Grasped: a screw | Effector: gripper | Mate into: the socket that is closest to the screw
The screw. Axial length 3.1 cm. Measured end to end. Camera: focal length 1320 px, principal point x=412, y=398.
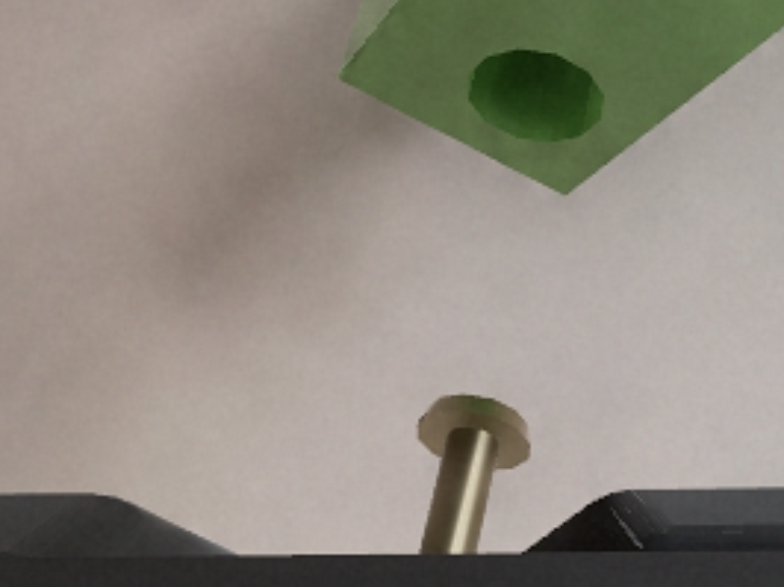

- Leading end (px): x=479, y=412
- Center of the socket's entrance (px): x=534, y=97
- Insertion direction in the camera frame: [0.22, -0.88, 0.43]
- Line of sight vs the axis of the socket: 51°
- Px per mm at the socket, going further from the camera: 6.8
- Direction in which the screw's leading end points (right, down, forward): [0.22, -0.84, 0.50]
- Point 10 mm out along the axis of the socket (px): x=515, y=182
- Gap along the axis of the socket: 31 mm
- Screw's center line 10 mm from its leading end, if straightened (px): x=456, y=515
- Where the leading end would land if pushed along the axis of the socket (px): x=541, y=131
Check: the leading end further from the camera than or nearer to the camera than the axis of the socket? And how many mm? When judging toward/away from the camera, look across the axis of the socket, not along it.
5 mm further
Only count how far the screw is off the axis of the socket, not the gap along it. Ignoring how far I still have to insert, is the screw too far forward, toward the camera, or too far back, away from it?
It's too far back.
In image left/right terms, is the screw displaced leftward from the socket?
No
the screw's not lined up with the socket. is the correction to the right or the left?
to the left
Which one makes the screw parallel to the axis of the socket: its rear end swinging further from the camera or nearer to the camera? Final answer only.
Further
